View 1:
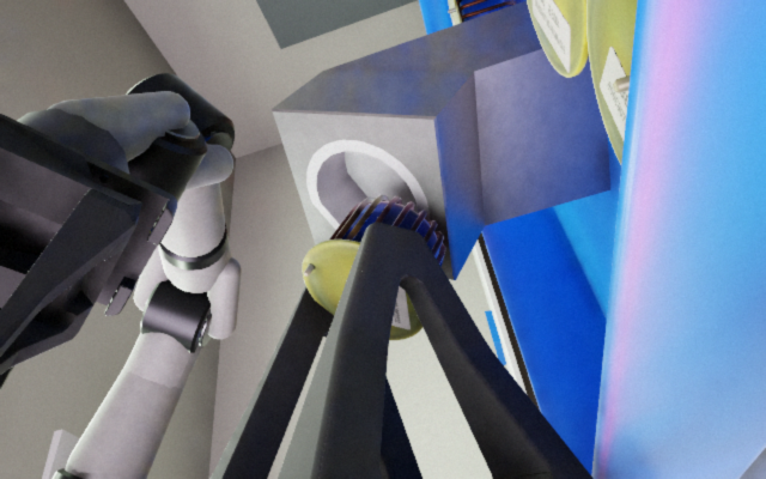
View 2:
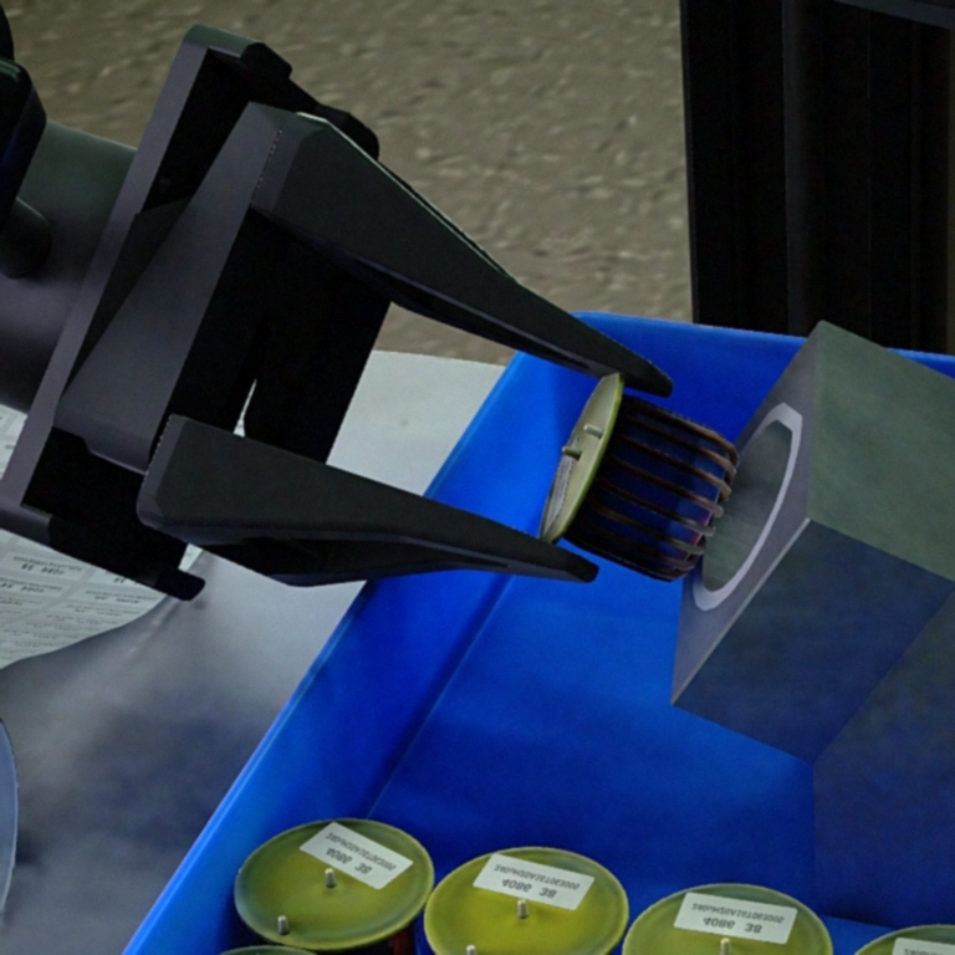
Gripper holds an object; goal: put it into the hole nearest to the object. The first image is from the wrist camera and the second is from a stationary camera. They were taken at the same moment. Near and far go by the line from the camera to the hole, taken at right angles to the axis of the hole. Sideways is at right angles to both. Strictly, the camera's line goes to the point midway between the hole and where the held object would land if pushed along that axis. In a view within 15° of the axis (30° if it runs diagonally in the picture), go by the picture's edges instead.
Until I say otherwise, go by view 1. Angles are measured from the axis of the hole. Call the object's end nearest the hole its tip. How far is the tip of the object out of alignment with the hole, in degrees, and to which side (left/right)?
3 degrees, left
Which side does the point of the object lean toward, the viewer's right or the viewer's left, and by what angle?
The viewer's left, 3°
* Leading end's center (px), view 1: [399, 231]
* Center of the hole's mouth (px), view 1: [365, 202]
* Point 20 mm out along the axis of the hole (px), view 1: [331, 243]
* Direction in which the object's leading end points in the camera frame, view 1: [0.40, -0.63, 0.66]
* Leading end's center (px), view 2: [709, 511]
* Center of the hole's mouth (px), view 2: [746, 502]
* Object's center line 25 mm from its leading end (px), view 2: [585, 460]
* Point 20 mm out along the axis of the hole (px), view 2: [647, 460]
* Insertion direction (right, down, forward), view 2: [0.90, 0.38, 0.19]
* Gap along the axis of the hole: 2.1 mm
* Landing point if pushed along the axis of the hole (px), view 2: [720, 515]
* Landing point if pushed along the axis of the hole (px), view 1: [402, 227]
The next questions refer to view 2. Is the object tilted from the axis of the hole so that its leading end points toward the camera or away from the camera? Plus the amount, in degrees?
Toward, 3 degrees
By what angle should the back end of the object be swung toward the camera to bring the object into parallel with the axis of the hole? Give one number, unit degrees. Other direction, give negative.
3
